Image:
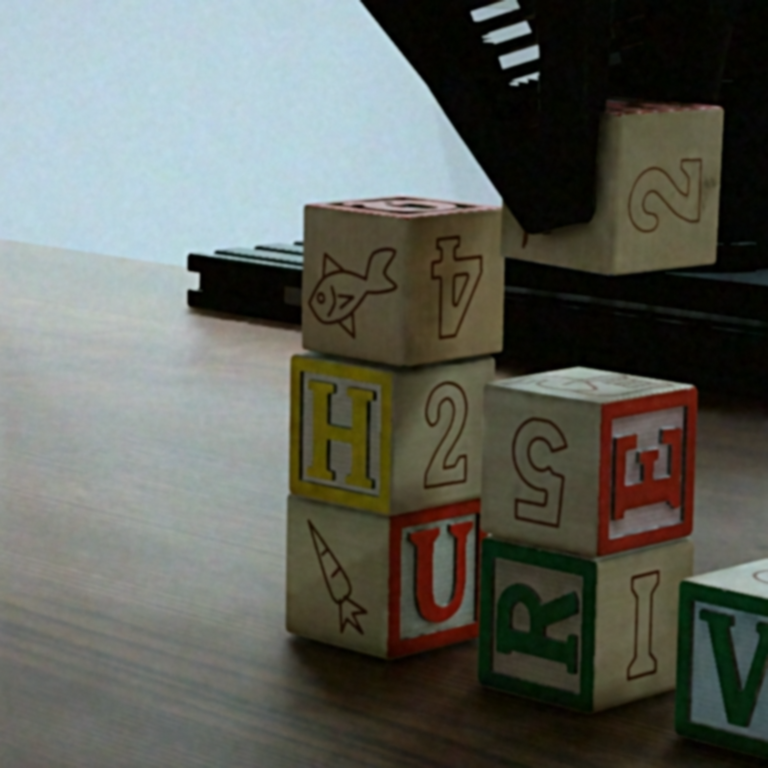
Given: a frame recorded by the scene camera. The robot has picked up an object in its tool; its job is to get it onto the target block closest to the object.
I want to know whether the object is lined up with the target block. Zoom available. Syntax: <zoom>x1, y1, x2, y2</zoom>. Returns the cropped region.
<zoom>308, 80, 768, 540</zoom>
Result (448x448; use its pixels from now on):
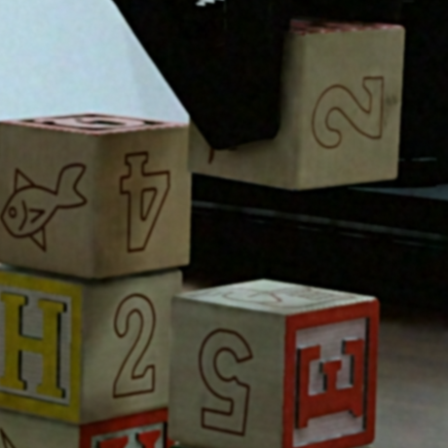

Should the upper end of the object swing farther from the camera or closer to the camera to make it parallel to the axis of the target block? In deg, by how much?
Farther, 1°

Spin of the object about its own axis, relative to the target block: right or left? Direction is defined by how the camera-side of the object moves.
Left

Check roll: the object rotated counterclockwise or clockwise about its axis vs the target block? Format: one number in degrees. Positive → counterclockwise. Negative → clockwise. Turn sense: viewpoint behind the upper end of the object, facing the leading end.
-3

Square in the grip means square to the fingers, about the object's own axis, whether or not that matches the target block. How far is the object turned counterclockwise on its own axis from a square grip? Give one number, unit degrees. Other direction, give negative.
-5

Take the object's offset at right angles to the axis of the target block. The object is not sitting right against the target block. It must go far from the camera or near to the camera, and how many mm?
Far from the camera, by 1.8 mm.

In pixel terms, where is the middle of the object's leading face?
[291, 175]

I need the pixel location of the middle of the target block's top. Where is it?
[275, 295]

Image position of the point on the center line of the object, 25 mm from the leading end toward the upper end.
[297, 48]

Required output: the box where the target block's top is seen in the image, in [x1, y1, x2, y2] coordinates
[168, 278, 381, 314]

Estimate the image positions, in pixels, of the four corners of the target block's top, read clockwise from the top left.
[168, 294], [264, 278], [381, 297], [286, 314]

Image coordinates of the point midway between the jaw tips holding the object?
[302, 127]

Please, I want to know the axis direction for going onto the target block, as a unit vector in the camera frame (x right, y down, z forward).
[-0.02, 0.99, 0.17]

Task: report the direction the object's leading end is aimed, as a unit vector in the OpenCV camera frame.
[-0.03, 0.98, 0.18]

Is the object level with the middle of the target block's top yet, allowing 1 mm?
No

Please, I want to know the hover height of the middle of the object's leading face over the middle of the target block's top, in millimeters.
24.1 mm

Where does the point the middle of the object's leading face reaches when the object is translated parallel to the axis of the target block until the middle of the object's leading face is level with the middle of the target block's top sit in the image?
[288, 297]

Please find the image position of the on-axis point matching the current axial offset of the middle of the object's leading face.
[278, 174]
